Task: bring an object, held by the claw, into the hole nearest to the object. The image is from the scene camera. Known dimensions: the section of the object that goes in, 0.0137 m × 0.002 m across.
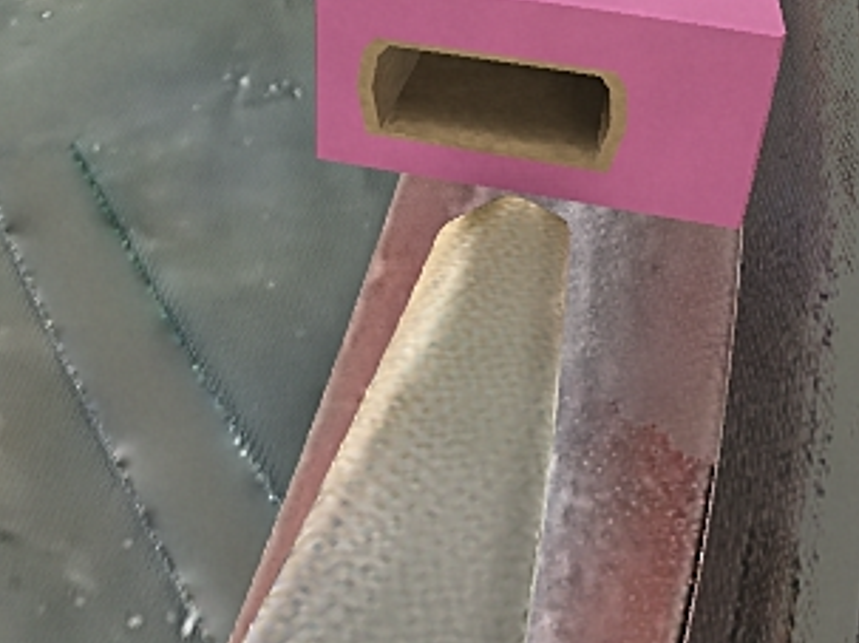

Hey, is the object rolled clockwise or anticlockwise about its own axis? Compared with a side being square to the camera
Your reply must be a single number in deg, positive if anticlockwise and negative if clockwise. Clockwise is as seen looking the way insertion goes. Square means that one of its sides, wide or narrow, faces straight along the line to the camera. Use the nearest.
5
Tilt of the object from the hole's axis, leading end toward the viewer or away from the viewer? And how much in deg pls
Toward, 1°
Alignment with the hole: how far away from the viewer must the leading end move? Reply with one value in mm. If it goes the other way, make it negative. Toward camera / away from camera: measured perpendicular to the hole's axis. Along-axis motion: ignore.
-6.8
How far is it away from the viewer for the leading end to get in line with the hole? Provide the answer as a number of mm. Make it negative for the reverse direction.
-6.8
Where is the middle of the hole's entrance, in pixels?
(489,104)
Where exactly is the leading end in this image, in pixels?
(523,202)
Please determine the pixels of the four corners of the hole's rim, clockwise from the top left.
(373,43), (616,78), (603,166), (371,129)
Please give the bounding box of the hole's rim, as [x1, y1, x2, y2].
[371, 43, 616, 166]
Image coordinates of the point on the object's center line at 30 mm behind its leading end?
(445,478)
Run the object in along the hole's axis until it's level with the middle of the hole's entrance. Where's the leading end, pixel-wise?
(526,191)
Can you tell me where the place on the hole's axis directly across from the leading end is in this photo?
(486,114)
